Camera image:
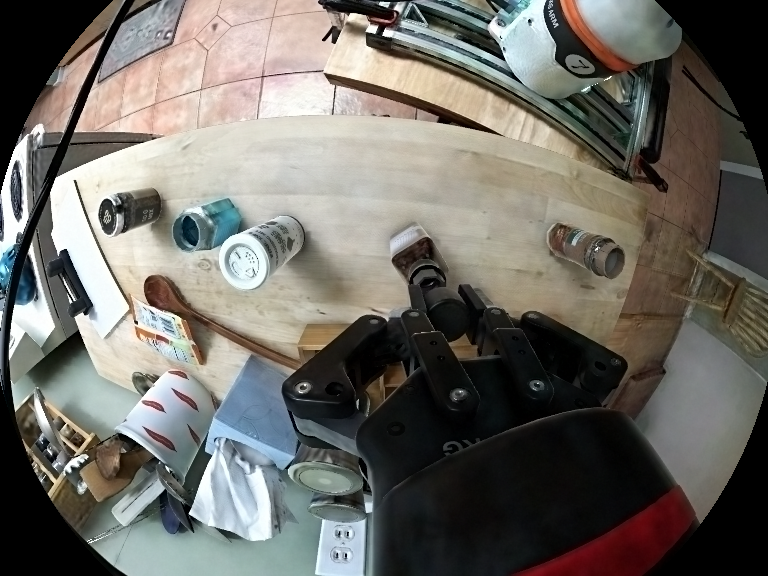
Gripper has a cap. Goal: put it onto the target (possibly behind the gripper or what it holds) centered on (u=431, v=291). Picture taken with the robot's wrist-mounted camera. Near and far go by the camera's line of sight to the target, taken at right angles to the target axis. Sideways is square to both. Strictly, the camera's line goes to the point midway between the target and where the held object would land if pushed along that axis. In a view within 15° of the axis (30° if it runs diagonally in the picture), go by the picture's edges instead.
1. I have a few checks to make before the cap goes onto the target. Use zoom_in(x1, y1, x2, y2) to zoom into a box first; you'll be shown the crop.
zoom_in(380, 250, 480, 350)
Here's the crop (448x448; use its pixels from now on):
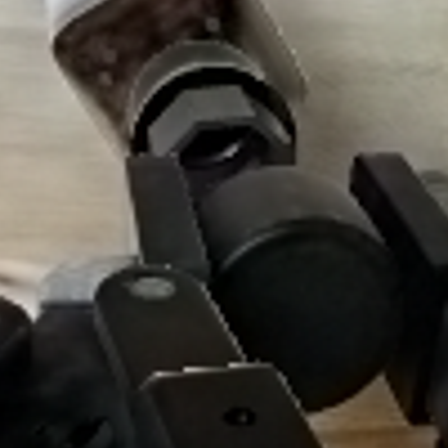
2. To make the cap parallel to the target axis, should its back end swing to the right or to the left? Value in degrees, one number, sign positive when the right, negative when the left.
0
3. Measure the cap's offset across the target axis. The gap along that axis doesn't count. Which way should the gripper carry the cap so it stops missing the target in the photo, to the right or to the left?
It should carry it to the left.
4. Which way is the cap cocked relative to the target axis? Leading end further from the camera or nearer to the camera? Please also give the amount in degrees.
0°
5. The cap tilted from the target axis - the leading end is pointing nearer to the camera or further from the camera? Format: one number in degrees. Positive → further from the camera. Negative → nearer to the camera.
0
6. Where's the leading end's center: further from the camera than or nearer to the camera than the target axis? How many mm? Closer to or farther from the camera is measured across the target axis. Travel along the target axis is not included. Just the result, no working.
further, 3 mm
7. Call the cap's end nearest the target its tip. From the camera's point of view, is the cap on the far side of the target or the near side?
The far side
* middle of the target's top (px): x=228, y=184
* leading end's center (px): x=274, y=258
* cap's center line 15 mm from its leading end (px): x=297, y=312
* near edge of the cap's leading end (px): x=238, y=173
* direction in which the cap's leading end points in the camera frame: [0.00, -0.37, 0.93]
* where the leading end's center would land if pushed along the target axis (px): x=248, y=199
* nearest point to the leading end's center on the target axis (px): x=252, y=242
